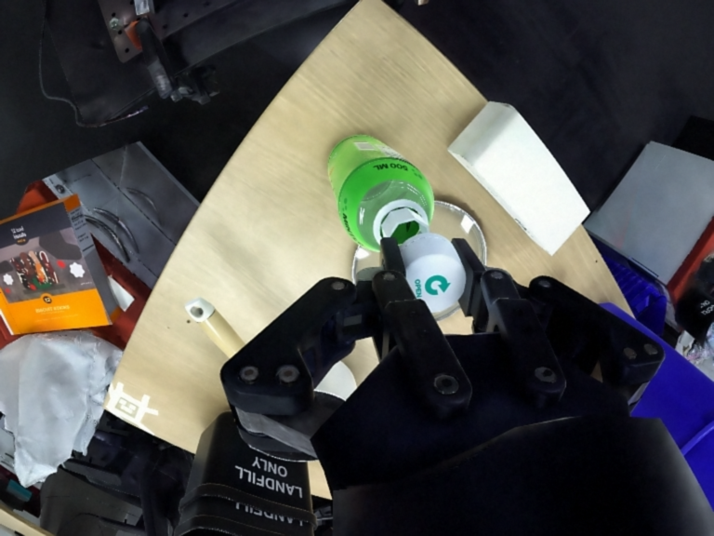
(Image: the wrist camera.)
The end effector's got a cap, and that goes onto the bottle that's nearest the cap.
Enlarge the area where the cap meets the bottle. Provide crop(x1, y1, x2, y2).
crop(370, 200, 480, 310)
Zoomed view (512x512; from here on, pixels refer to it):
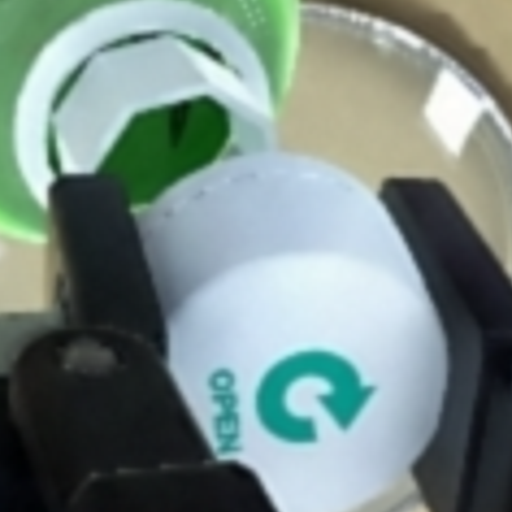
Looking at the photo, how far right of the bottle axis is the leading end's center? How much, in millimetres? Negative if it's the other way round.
1
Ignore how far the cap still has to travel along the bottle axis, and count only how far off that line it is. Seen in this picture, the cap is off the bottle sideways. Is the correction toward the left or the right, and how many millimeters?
Toward the left, 1 mm
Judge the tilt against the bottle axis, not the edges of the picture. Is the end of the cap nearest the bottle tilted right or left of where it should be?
right
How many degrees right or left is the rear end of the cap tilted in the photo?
7° left.
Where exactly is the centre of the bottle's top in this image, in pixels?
(185, 184)
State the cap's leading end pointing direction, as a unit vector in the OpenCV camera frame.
[0.00, -0.50, 0.86]
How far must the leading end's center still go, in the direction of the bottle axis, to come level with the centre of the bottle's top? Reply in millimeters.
25 mm
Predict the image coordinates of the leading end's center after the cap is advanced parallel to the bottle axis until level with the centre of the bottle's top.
(192, 186)
